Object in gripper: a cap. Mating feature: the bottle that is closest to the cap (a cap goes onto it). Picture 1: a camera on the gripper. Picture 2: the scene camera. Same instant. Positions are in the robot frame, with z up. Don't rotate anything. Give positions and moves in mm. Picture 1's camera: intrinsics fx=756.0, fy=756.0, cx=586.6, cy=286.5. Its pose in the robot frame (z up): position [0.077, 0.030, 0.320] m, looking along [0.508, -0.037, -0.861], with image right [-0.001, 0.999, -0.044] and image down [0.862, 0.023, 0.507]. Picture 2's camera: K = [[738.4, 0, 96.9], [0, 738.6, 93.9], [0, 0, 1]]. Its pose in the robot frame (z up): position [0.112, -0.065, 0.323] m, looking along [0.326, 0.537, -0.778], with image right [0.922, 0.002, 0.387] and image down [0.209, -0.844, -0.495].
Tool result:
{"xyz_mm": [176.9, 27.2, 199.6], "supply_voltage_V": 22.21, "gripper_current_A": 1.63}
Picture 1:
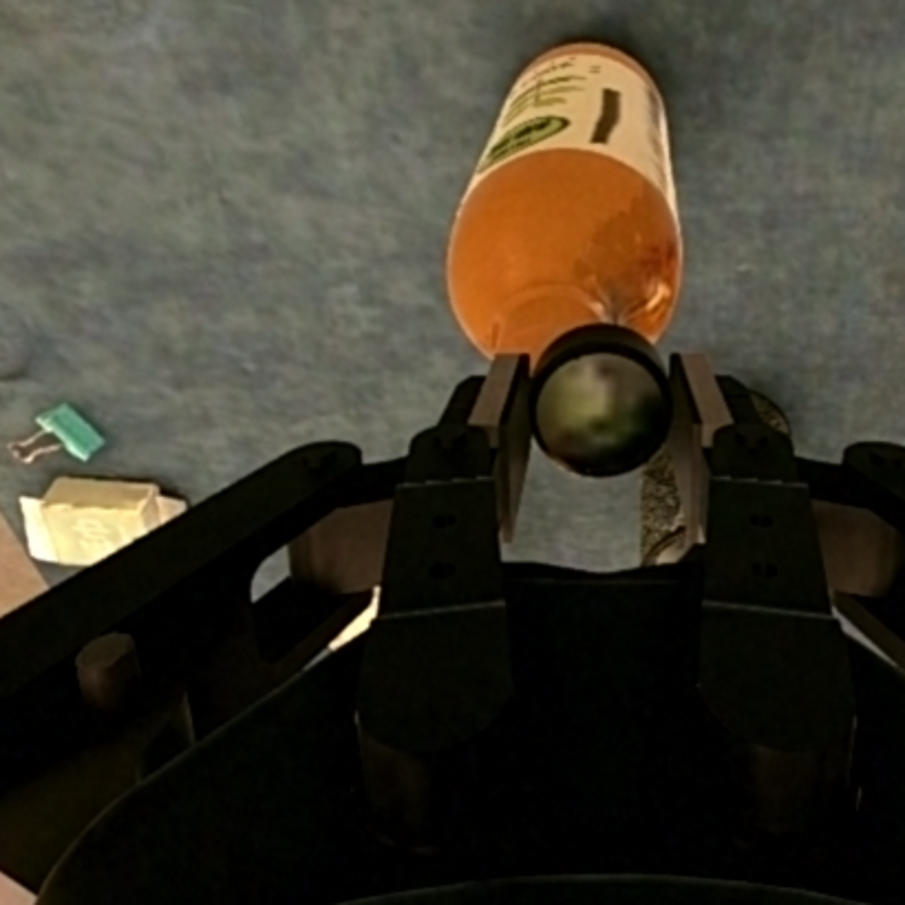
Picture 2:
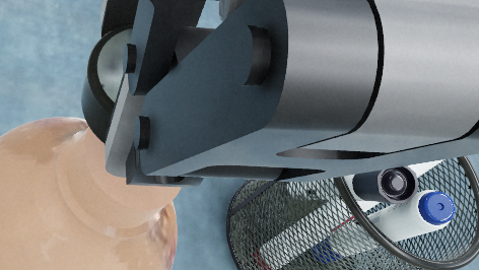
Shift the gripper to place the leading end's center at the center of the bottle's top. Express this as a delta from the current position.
[-0.1, -11.4, -4.6]
